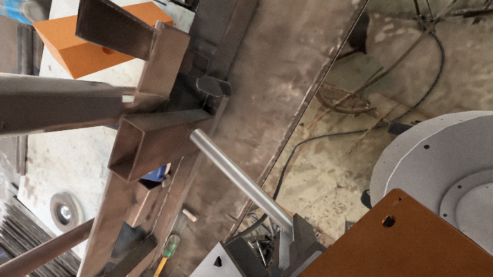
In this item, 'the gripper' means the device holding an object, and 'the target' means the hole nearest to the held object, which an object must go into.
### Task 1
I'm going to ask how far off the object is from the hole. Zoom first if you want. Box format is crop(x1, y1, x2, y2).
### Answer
crop(90, 0, 290, 200)
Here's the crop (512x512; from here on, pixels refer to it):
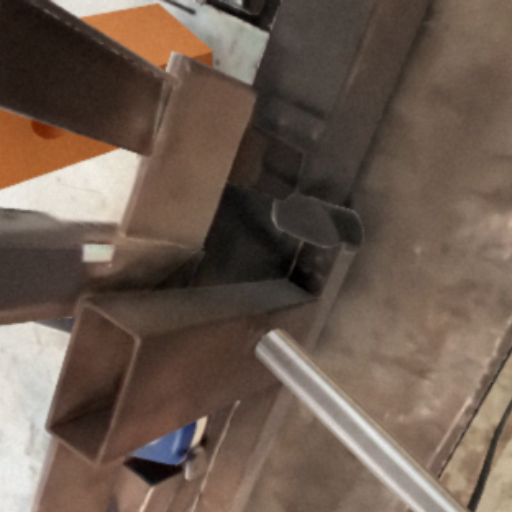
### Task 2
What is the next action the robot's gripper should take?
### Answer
Tilt the object's back end 11° further from the camera, pivoting on its leading end. Shift the object 2 mm toward the top of the picture and 6 mm nearer to the camera. Then push it straight in.
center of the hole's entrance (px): [51, 122]
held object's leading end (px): [269, 342]
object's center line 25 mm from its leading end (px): [308, 381]
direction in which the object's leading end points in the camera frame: [-0.71, -0.62, 0.33]
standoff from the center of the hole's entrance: 140 mm
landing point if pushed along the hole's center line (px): [56, 134]
